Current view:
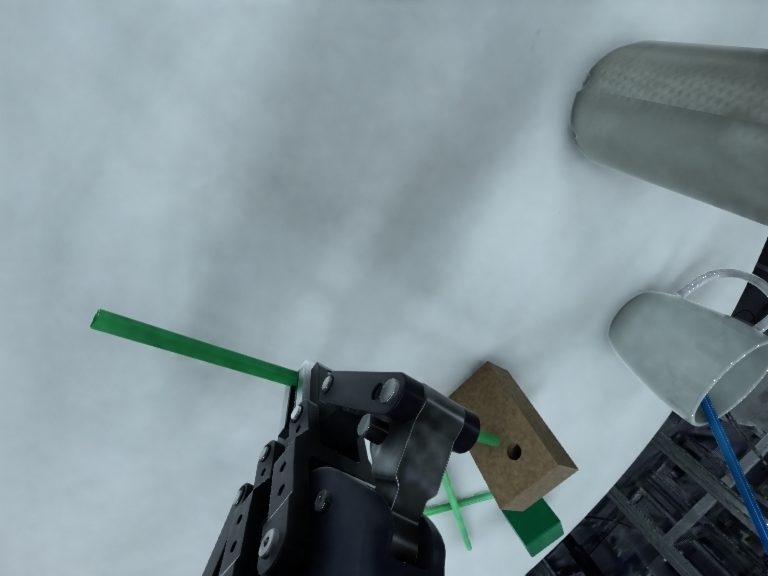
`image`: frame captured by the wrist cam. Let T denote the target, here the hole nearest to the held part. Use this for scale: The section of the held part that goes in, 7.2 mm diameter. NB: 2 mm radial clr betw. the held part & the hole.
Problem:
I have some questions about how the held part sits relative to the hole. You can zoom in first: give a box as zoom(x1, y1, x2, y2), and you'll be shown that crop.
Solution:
zoom(470, 390, 570, 490)
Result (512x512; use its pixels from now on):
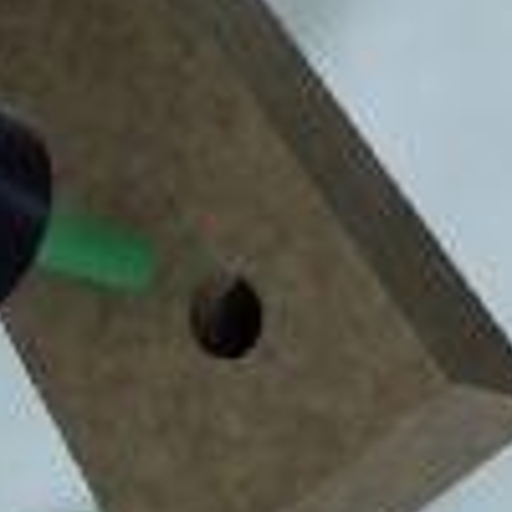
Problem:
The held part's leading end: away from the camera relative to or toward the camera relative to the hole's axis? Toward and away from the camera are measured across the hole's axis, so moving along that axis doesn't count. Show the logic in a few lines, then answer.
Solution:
Leading end at x=132, y=262, hole at x=225, y=315
Gap along the axis ≈ 9.9 mm
Pushed straight in, it lands at x=170, y=272
Its miss has a component of 61.2 px away from the camera
Scale that way ≈ 6.69 px/mm
Offset = 61.2 / 6.69 = 9.1 mm
Final answer: away
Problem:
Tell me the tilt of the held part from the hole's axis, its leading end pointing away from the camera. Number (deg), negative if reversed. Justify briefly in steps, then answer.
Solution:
If it were straight, the held part would be seen about 32° from end-on
It's seen about 32° from end-on
Its tail end leans 32 - 32 = 0°
Final answer: 0
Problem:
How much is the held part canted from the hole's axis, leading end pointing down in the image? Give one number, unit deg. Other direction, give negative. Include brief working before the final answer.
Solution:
Leading end at x=132, y=262
10 mm back along its center line: x=92, y=249
If it were straight, that would be at x=92, y=251
The difference has a component of 1.4 px up in the image
At about 7.79 px/mm, that's 1.4 / 7.79 = 0.2 mm
Its tail end leans asin(0.2 / 10) = 1° that way, so its leading end points down in the image
Final answer: 1
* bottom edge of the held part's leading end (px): x=127, y=289
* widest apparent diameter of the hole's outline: 89 px
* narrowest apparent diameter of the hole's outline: 76 px
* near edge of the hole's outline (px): x=263, y=325
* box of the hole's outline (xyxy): [187, 271, 263, 359]
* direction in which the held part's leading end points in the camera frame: [0.70, 0.38, 0.60]
